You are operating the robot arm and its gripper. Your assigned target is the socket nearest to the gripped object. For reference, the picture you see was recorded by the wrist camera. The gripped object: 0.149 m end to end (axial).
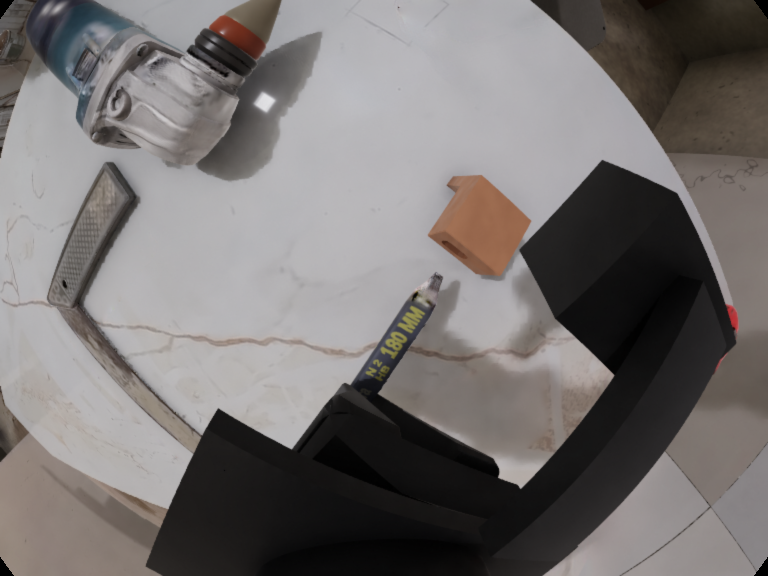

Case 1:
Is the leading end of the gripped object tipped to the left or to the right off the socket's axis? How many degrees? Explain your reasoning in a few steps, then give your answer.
Leading end at (439, 274)
50 mm back along its center line: (380, 363)
If it were straight, that would be at (379, 363)
The difference has a component of 1.0 px to the right
At about 2.15 px/mm, that's 1.0 / 2.15 = 0.5 mm
Its rear end leans asin(0.5 / 50) = 1° that way, so its leading end points to the left
Final answer: left, 1°
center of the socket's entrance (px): (454, 249)
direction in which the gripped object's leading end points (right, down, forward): [0.55, -0.84, 0.02]
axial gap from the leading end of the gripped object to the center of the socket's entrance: 14.0 mm
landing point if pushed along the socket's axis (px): (455, 250)
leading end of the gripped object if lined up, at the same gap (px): (439, 273)
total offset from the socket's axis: 0.4 mm
